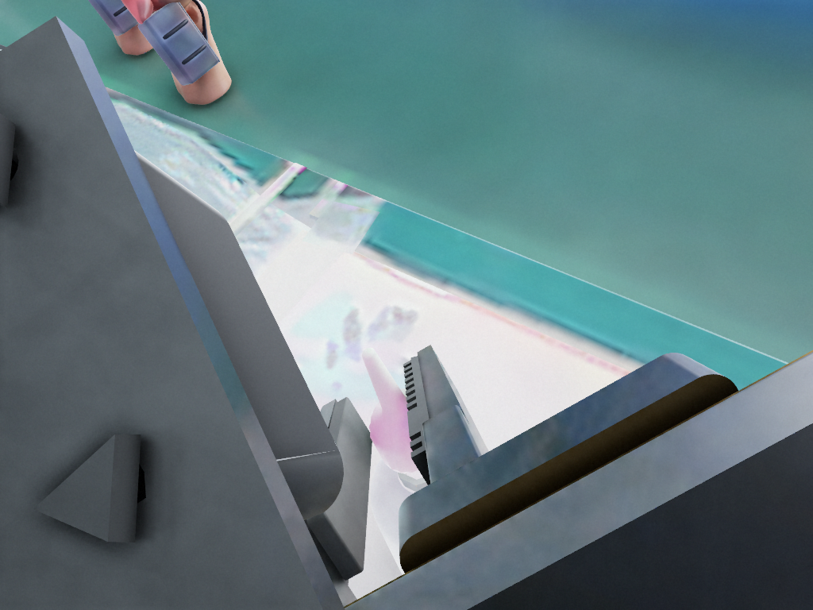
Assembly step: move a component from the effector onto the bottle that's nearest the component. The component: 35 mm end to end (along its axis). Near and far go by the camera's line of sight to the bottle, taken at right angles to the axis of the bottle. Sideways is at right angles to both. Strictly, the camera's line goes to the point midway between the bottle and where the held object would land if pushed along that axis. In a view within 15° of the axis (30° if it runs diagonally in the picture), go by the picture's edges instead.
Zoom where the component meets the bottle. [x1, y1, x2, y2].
[320, 370, 530, 580]
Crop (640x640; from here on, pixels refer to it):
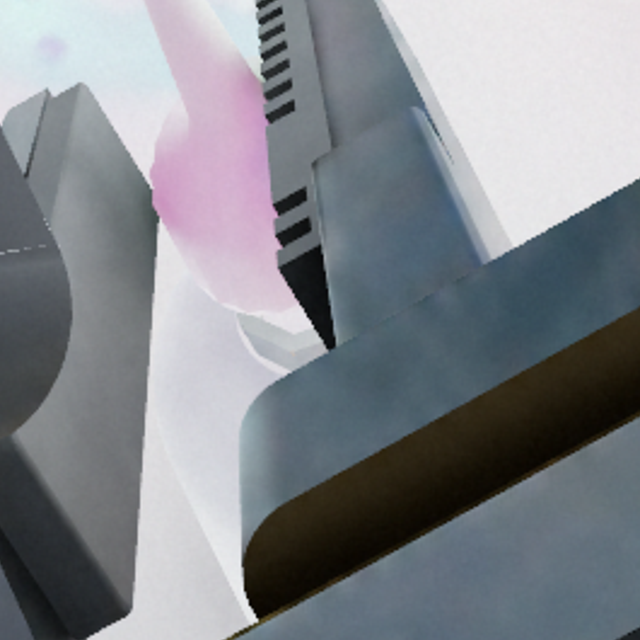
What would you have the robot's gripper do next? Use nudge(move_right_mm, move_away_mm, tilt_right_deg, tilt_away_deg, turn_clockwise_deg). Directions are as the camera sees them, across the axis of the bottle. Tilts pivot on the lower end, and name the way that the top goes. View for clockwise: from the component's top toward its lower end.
nudge(-0.9, 1.6, 1, -7, 0)
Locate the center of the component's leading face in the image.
(284, 220)
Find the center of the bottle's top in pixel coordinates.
(300, 276)
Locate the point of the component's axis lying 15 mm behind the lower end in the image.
(227, 114)
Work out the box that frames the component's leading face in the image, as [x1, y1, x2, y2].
[182, 127, 389, 320]
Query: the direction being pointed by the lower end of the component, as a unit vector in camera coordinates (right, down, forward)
[0.28, 0.65, 0.70]
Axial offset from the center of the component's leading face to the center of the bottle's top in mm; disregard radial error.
13.2 mm
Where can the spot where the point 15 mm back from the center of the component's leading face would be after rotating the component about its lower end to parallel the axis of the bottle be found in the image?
(239, 133)
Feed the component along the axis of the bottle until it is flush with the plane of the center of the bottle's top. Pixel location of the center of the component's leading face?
(318, 287)
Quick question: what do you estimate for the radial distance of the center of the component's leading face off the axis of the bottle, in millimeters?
1.8 mm
